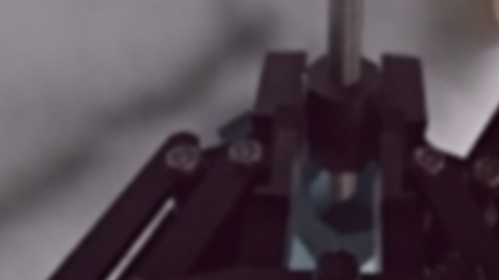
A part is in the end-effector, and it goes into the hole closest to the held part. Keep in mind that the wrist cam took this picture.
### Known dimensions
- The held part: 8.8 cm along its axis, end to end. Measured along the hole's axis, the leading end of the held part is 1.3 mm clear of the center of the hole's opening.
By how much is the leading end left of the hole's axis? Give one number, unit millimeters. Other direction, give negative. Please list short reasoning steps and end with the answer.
Leading end at [341, 195], hole at [351, 195]
Gap along the axis ≈ 1.3 mm
Pushed straight in, it lands at [341, 197]
Its miss has a component of 10.3 px left
Scale that way ≈ 4.43 px/mm
Offset = 10.3 / 4.43 = 2.3 mm
Final answer: +2.3

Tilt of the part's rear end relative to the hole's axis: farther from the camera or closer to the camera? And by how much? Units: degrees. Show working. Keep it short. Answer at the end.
Leading end at [341, 195]
30 mm back along its center line: [343, 94]
If it were straight, that would be at [341, 134]
The difference has a component of 42.8 px farther from the camera
At about 4.73 px/mm, that's 42.8 / 4.73 = 9.0 mm
Its rear end leans asin(9.0 / 30) = 17° that way, so its leading end points closer to the camera
Final answer: Farther, 17°

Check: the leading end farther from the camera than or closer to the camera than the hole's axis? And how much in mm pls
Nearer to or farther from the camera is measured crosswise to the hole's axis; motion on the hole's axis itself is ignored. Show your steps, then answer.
Leading end at [341, 195], hole at [351, 195]
Gap along the axis ≈ 1.3 mm
Pushed straight in, it lands at [341, 197]
Its miss has a component of 2.0 px closer to the camera
Scale that way ≈ 4.17 px/mm
Offset = 2.0 / 4.17 = 0.5 mm
Final answer: Closer, 0.5 mm

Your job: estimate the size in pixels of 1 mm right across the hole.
4.4
